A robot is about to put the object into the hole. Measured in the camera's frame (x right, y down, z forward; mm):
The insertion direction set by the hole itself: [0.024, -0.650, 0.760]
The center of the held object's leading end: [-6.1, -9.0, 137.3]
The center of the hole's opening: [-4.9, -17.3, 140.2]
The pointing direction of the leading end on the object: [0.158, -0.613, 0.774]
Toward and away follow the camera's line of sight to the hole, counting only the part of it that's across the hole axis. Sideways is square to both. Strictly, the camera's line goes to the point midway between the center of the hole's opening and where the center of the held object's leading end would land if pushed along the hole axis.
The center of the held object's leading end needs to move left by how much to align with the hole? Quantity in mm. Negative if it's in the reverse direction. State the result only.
-0.6

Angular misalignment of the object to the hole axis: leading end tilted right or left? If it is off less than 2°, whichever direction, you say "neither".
right

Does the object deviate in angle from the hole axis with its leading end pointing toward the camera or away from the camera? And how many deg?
away, 1°

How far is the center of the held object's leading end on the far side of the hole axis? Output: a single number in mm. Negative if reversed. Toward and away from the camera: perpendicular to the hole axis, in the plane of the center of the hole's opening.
+4.5
